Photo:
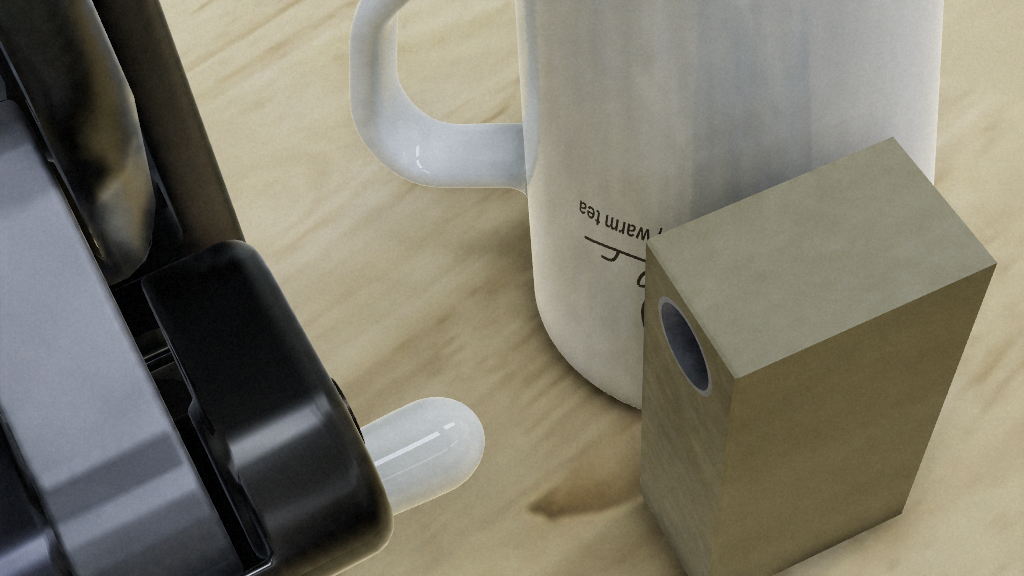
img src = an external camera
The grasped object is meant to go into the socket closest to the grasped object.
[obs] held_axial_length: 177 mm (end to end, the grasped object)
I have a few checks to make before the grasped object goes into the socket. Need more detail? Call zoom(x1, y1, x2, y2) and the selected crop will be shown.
zoom(310, 106, 780, 576)
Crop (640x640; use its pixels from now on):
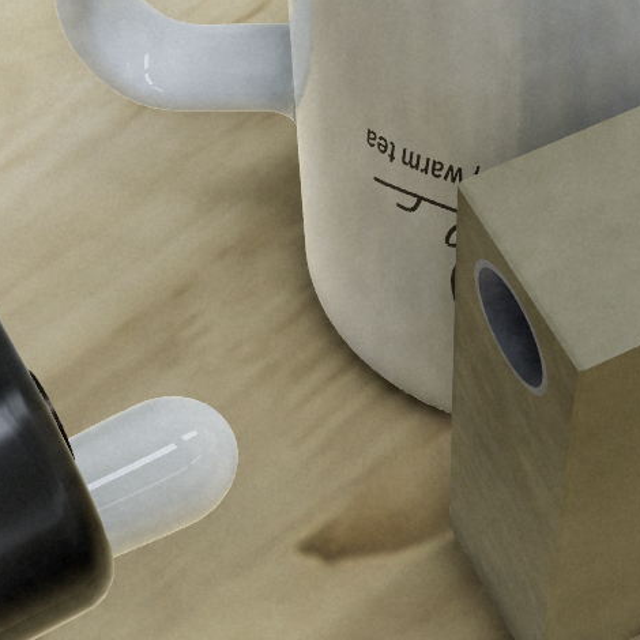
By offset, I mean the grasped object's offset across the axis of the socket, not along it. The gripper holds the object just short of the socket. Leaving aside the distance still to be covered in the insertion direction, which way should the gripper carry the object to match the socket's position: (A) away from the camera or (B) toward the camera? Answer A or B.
A
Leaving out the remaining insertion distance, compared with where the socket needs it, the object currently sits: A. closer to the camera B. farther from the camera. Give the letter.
A
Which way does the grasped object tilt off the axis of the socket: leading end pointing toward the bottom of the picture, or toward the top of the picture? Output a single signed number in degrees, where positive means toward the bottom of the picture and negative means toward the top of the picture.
-1.2
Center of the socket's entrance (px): (509, 327)
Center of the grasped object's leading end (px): (231, 432)
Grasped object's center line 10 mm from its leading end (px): (144, 472)
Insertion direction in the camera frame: [0.91, -0.38, 0.19]
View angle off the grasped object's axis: 78.5°
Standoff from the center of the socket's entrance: 32.4 mm
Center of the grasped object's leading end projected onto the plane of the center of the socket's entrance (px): (508, 311)
